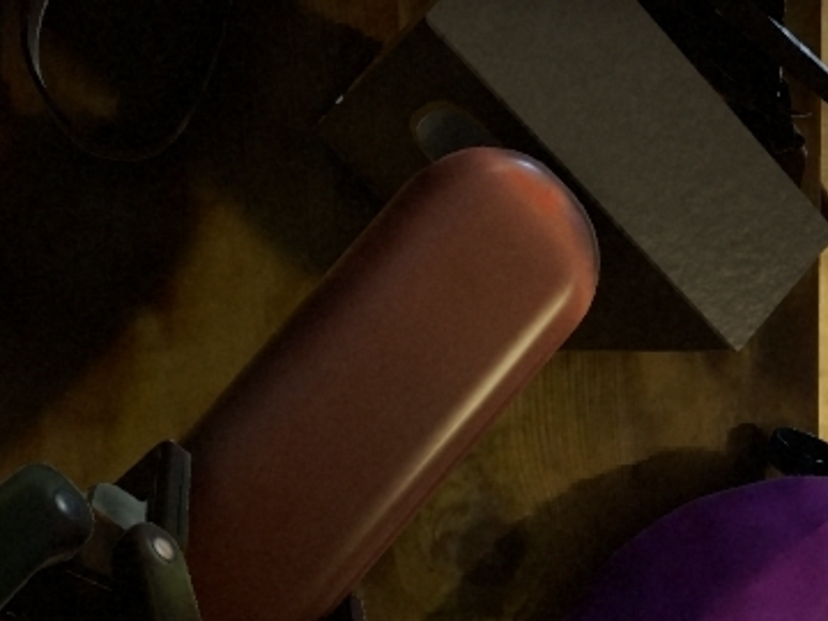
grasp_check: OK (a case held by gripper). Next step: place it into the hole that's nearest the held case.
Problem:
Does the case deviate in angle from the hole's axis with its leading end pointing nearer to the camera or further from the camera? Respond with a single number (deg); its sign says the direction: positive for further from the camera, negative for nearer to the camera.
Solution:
1

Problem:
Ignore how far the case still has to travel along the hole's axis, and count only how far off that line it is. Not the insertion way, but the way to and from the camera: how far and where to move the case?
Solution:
25 mm farther from the camera
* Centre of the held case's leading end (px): (548, 188)
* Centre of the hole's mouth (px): (499, 190)
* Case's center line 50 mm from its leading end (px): (406, 350)
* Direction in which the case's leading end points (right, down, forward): [0.66, -0.75, 0.05]
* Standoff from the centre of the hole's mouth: 4 mm
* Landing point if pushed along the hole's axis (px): (558, 176)
